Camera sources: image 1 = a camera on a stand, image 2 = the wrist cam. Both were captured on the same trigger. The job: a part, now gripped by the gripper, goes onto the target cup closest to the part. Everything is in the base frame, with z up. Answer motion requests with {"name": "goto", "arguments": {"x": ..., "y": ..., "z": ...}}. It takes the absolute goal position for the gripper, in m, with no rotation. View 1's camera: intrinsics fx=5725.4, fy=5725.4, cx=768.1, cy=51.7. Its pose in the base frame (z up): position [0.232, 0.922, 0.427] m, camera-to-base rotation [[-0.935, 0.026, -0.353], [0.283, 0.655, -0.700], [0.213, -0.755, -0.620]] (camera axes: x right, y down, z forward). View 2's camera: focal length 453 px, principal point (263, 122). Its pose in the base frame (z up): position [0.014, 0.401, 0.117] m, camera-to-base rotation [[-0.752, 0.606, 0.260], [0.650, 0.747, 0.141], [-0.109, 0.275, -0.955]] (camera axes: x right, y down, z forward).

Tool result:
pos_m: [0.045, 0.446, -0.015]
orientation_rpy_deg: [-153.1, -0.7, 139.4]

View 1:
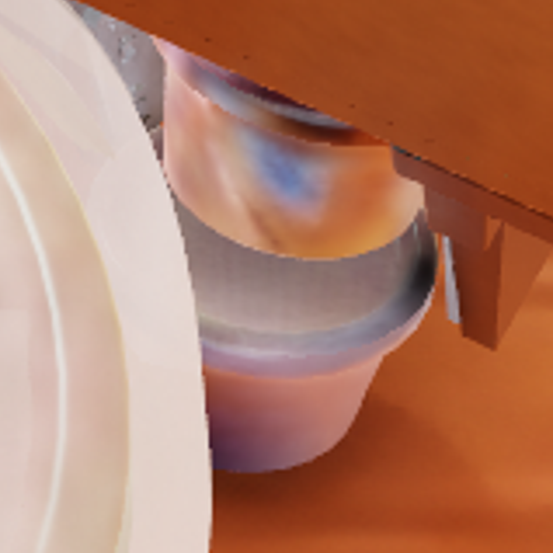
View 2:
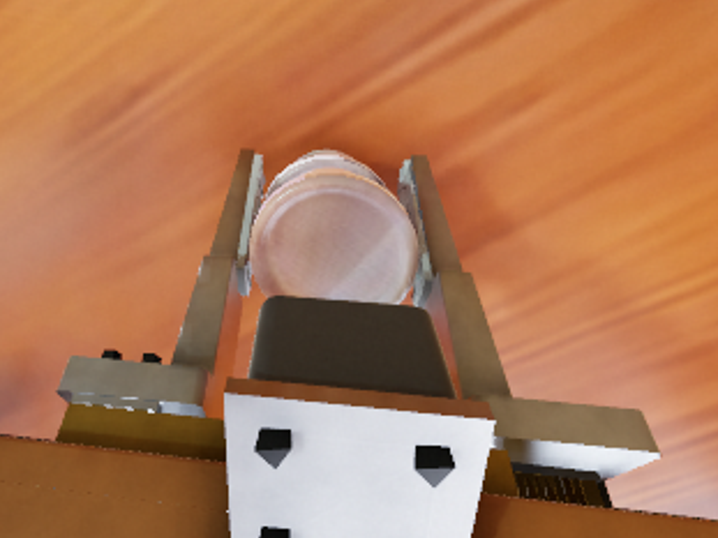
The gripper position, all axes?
[0.045, 0.446, -0.015]
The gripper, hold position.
{"name": "goto", "arguments": {"x": 0.045, "y": 0.446, "z": -0.015}}
